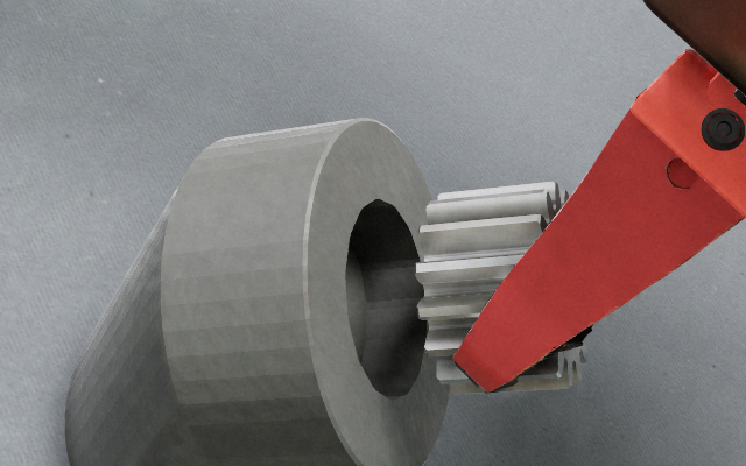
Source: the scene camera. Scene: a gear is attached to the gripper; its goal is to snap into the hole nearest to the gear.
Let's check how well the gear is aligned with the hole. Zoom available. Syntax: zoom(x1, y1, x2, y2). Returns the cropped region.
zoom(170, 50, 570, 450)
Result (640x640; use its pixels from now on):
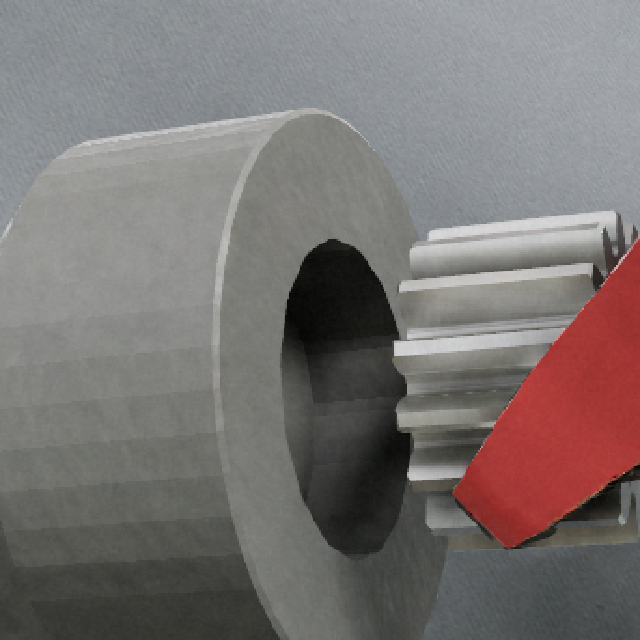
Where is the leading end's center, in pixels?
(446,389)
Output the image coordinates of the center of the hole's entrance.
(349,398)
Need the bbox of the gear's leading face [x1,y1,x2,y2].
[390, 231, 496, 550]
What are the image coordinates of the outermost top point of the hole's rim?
(335,238)
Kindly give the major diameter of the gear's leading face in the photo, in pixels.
319
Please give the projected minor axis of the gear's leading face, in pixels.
103
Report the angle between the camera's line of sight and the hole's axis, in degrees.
67
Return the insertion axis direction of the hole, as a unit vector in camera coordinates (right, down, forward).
[-0.91, 0.10, 0.40]
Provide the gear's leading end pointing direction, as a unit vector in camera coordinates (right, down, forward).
[-0.93, 0.09, 0.37]
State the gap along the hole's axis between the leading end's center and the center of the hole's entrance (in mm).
14.1
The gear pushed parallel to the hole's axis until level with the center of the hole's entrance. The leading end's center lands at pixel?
(348,398)
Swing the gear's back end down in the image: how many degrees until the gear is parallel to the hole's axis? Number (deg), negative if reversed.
-1
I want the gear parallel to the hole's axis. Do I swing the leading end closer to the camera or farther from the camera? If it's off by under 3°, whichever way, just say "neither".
neither
